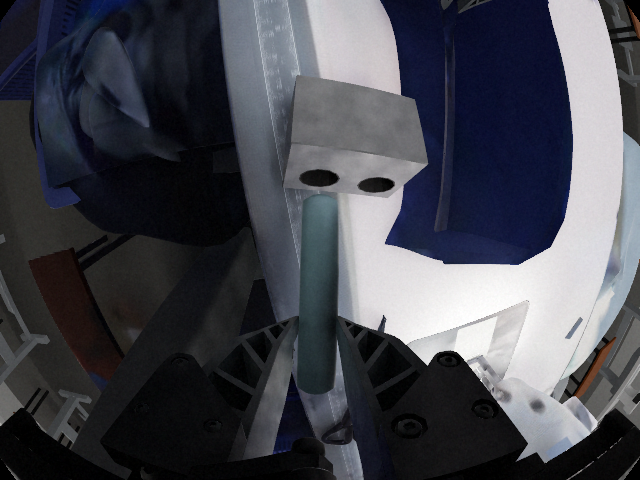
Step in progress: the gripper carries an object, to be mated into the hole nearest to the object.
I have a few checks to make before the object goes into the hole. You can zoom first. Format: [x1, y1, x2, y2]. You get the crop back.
[210, 100, 420, 310]
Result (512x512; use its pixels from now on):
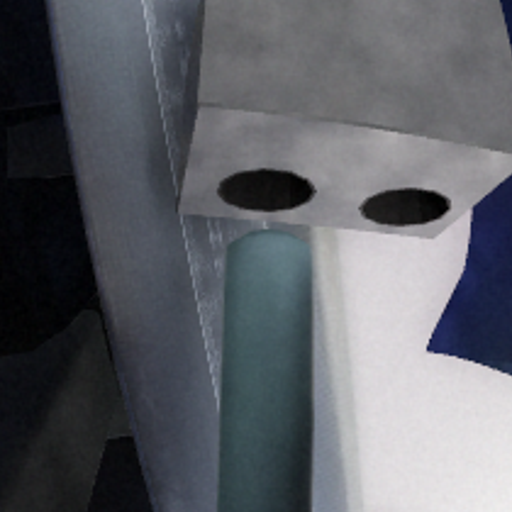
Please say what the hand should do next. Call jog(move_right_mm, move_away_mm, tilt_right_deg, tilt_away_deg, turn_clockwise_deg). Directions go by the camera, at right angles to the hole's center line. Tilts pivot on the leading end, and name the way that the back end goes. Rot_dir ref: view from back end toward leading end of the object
jog(-0.8, 4.8, 1, 0, 0)
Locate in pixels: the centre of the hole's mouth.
(266, 191)
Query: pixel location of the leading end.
(269, 239)
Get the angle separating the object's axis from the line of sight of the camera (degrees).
68°
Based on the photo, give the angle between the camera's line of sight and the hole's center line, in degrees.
64°
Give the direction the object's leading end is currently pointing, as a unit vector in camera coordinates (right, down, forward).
[0.02, -0.97, 0.23]
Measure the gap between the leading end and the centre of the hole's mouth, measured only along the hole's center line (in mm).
13.2 mm
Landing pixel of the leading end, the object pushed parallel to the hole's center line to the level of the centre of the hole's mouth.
(270, 181)
